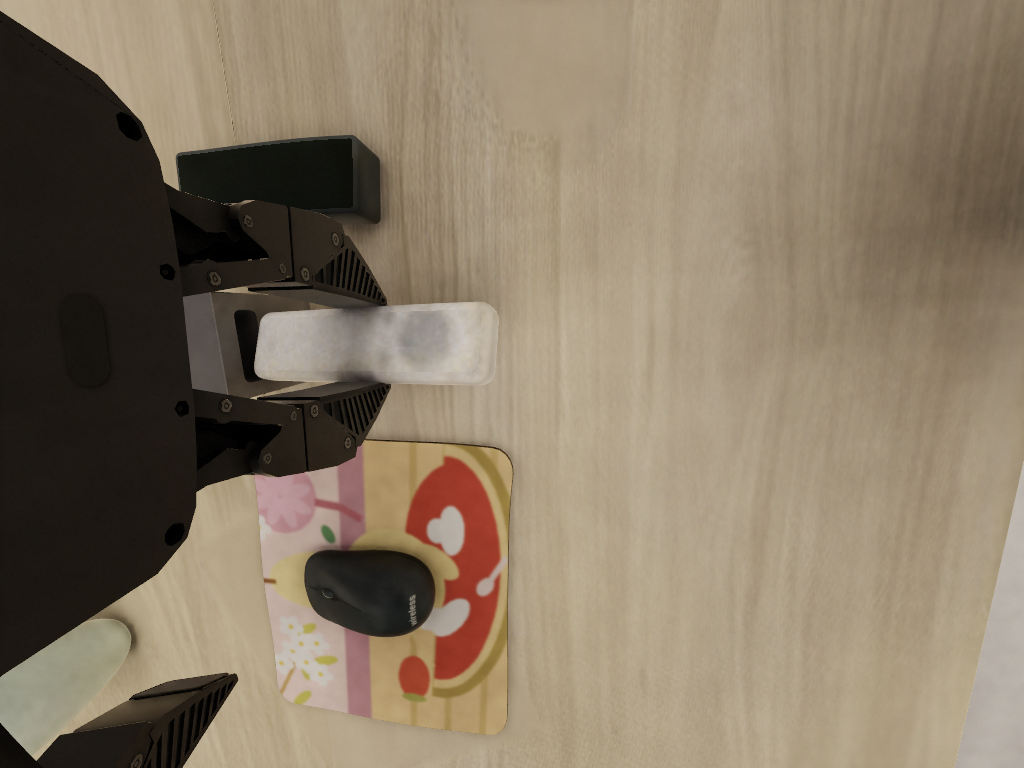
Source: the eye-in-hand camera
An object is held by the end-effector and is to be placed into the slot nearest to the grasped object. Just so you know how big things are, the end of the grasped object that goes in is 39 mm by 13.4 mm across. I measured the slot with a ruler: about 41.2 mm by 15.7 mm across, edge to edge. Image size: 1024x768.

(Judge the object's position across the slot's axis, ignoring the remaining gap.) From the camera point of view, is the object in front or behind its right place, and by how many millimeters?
Behind, 5.4 mm
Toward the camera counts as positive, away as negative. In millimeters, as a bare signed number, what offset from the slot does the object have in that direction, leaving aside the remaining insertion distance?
-5.4
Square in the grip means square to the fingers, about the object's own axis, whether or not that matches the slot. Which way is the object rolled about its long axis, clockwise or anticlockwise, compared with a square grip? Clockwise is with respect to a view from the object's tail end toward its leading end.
clockwise
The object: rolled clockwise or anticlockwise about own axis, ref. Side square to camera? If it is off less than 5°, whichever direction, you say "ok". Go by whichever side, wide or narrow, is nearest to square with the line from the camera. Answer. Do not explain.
clockwise
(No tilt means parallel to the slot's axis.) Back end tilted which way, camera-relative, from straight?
Toward the camera.
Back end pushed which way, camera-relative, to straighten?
Away from the camera.
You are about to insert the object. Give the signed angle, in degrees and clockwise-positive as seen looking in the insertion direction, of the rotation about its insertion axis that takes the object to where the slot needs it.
-19°
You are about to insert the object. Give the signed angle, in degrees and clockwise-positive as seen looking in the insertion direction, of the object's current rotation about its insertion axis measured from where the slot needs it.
+19°
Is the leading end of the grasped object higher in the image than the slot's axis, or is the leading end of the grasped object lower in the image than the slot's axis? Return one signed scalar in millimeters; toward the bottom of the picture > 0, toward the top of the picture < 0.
0.3
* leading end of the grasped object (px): (264, 346)
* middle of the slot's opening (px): (250, 346)
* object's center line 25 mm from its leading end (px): (296, 345)
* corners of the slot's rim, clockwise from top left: (232, 309), (255, 309), (266, 379), (245, 383)
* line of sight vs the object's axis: 38°
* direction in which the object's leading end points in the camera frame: [-0.95, -0.02, 0.32]
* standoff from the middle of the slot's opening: 4.2 mm
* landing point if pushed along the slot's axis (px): (257, 346)
